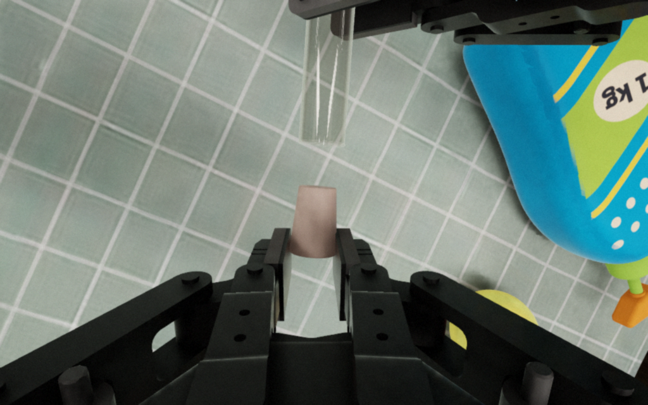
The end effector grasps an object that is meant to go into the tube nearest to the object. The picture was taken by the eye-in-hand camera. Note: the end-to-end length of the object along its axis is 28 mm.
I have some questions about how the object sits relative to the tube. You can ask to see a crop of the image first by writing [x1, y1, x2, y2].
[200, 90, 390, 280]
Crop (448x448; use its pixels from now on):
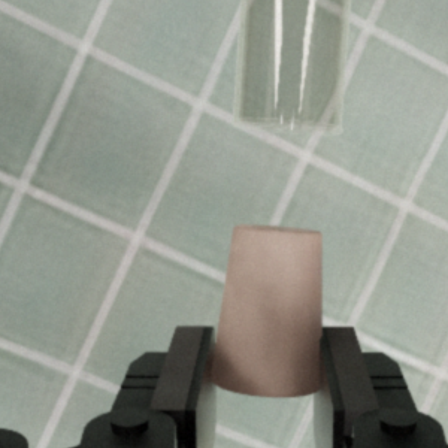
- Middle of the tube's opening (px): [286, 130]
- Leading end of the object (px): [278, 228]
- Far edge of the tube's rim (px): [286, 132]
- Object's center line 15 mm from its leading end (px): [271, 313]
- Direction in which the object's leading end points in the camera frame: [0.08, -0.99, -0.09]
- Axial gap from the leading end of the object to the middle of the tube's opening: 1.70 cm
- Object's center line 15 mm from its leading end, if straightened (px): [271, 313]
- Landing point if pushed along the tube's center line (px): [285, 128]
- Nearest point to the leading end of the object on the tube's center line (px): [279, 226]

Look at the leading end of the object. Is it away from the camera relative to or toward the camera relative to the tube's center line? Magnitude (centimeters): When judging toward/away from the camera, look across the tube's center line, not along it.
Can't tell exactly from this view: somewhere between 1.60 cm toward and 0.50 cm away. I'd look again from closer, or from another side.
